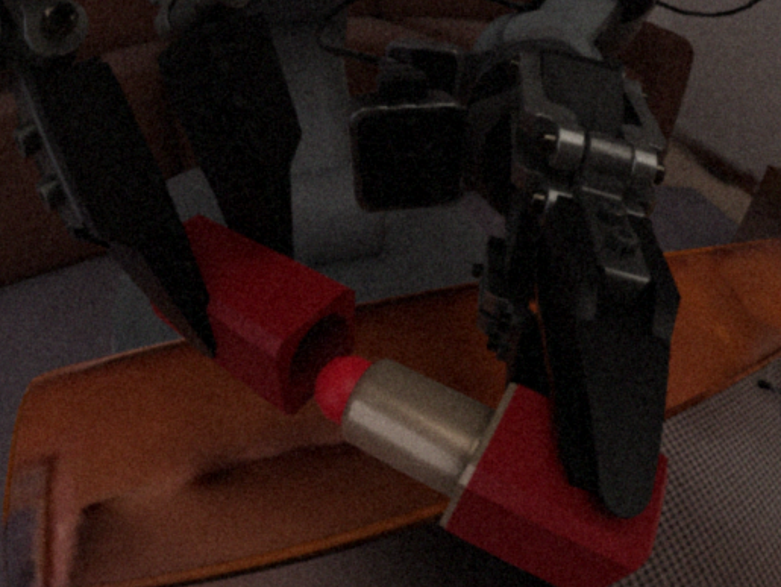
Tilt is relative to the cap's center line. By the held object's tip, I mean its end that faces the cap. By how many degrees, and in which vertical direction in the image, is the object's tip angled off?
5° down
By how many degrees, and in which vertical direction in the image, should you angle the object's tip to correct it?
5° up
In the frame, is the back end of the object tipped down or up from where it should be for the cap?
up
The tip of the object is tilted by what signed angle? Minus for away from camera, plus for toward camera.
+2°
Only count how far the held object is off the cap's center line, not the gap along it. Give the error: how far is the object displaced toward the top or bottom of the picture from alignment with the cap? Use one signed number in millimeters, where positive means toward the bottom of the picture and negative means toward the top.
+3 mm
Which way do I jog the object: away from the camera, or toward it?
away
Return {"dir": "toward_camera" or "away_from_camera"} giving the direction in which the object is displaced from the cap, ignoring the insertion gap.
{"dir": "toward_camera"}
